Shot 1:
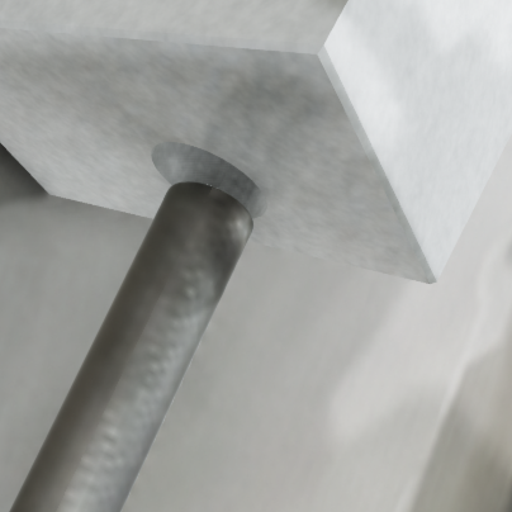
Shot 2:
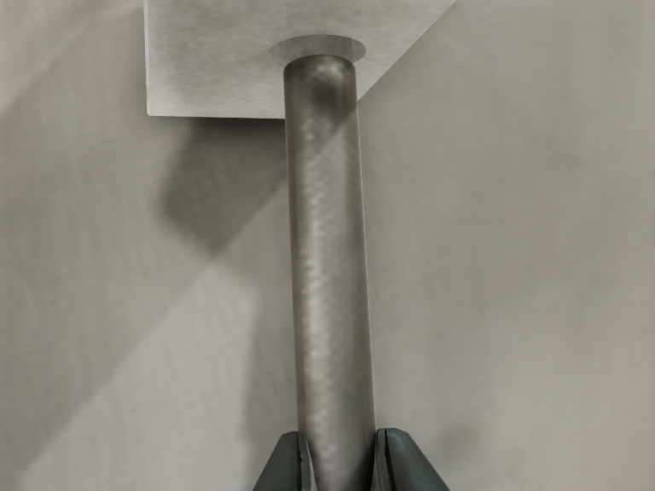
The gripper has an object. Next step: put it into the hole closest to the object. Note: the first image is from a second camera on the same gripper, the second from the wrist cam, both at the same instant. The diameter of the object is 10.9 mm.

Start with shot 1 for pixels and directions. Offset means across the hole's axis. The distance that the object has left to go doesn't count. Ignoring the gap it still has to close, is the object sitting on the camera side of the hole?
Yes
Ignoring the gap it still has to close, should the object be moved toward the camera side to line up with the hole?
No
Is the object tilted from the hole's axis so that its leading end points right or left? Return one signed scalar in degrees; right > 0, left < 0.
-3
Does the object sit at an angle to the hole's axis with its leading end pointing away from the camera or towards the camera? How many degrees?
4° away
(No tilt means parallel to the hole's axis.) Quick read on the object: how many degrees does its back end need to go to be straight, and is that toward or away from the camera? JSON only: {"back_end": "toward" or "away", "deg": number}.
{"back_end": "away", "deg": 4}
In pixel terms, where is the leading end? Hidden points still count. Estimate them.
(212, 205)
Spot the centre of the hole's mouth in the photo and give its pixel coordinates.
(208, 181)
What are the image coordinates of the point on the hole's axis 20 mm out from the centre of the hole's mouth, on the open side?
(128, 325)
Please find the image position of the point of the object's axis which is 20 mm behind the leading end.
(140, 355)
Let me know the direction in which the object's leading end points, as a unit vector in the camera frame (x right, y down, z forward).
[0.43, -0.88, 0.22]
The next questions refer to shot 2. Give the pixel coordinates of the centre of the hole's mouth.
(316, 53)
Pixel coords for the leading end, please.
(319, 67)
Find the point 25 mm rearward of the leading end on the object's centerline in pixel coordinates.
(327, 230)
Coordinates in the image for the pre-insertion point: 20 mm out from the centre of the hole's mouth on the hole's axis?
(322, 181)
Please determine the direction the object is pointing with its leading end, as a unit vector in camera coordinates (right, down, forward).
[-0.05, -0.99, 0.16]
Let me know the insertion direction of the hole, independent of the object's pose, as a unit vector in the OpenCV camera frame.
[-0.04, -1.00, 0.08]
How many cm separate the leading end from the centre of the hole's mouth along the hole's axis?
0.31 cm
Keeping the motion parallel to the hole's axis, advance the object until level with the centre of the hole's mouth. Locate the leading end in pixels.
(318, 47)
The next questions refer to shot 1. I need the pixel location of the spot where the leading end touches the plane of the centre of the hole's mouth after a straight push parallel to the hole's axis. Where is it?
(224, 183)
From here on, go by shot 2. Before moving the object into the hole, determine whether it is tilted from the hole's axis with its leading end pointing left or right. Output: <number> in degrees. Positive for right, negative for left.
0
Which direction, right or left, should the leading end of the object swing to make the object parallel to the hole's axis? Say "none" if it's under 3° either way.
none
